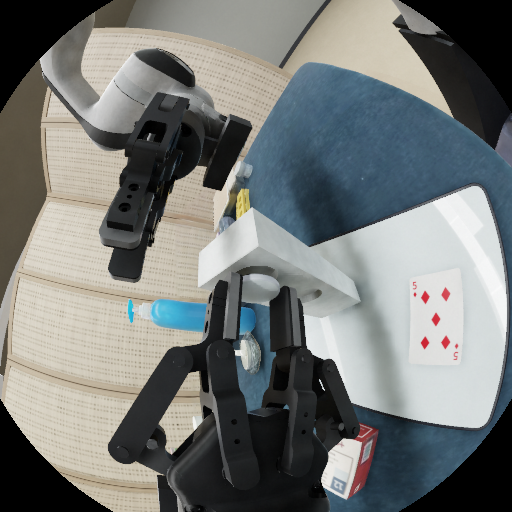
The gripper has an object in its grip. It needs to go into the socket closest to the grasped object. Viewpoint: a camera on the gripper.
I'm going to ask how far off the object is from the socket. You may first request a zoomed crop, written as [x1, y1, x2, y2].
[210, 230, 310, 330]
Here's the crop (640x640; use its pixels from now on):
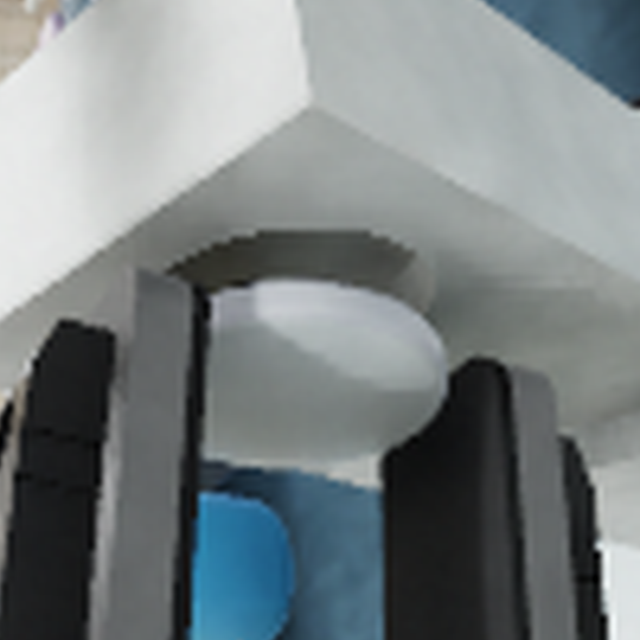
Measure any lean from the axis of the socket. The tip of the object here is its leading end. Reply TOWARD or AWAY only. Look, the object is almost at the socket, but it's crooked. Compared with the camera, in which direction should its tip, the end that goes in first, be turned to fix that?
TOWARD
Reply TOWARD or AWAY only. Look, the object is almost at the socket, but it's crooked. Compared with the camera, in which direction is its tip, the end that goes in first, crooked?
AWAY
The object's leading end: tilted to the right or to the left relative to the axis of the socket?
right
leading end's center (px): (289, 331)
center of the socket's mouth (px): (285, 310)
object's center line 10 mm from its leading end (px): (292, 421)
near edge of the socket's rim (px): (274, 231)
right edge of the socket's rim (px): (435, 288)
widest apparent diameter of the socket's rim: 305 px
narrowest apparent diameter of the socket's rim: 144 px
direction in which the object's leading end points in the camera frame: [-0.03, -0.77, 0.64]
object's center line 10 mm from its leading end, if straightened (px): (302, 424)
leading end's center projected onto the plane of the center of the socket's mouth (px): (285, 302)
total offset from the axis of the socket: 2 mm
